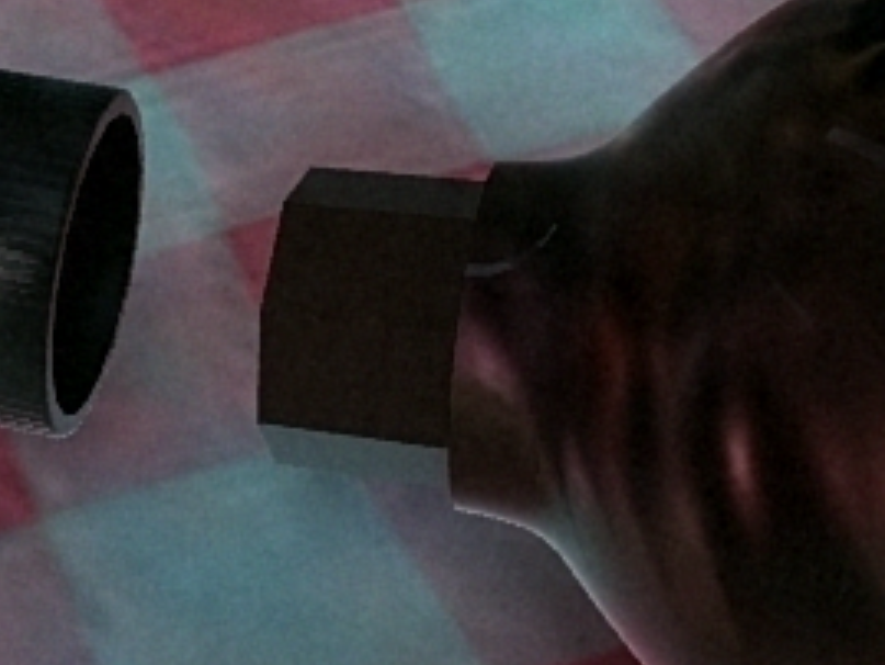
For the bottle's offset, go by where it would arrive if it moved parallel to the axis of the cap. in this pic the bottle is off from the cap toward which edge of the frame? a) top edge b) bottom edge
b
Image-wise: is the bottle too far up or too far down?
Too far down
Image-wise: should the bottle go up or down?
Up
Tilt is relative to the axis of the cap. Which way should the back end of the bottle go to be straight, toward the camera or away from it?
Away from the camera, by 5°.
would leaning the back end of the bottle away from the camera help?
yes
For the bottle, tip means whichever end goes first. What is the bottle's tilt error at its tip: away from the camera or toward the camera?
The tip is off by 5° away from the camera.
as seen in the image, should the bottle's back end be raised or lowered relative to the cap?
it should be lowered.
